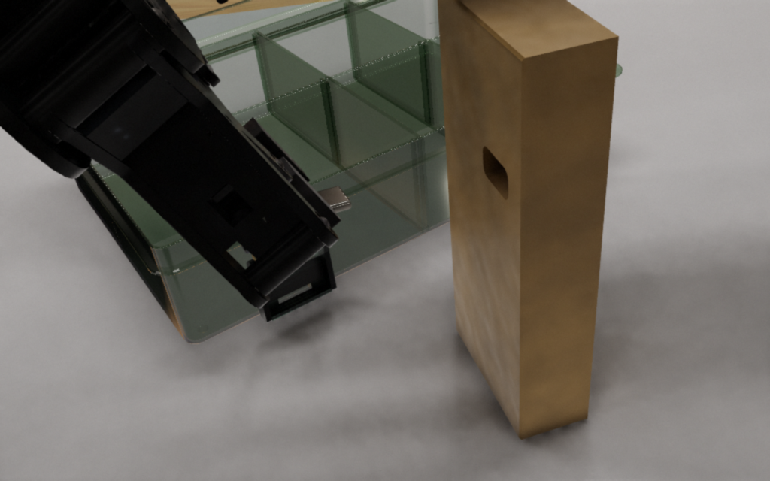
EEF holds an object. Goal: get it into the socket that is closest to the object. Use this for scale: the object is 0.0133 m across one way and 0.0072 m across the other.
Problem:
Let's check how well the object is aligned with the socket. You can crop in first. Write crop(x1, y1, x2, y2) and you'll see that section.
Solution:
crop(270, 50, 590, 370)
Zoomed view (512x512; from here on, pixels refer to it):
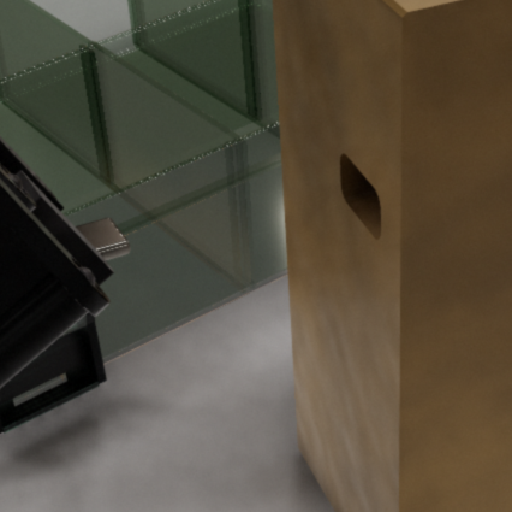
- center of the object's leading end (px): [119, 234]
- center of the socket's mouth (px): [360, 195]
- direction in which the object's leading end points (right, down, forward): [0.91, -0.28, 0.31]
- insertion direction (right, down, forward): [0.95, -0.25, 0.19]
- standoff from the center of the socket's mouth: 3.51 cm
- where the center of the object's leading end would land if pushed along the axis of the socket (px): [345, 177]

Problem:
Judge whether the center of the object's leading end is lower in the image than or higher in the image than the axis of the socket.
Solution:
higher

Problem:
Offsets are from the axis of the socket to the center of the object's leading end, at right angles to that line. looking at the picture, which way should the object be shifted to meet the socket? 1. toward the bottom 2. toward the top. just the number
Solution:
1

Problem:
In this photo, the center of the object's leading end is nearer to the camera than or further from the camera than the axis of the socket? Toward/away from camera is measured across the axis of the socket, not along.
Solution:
further

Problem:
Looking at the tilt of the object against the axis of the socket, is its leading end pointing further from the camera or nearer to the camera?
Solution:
further

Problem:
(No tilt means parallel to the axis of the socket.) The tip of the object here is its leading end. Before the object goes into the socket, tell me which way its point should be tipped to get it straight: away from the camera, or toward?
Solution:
Toward

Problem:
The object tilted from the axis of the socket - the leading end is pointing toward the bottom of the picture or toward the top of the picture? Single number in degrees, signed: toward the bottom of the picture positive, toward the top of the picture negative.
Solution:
-2

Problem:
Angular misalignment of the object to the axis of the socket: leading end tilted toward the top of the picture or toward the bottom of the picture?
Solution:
up

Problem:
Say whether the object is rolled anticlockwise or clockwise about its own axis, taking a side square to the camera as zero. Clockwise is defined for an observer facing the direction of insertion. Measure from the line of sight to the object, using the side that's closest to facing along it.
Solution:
clockwise
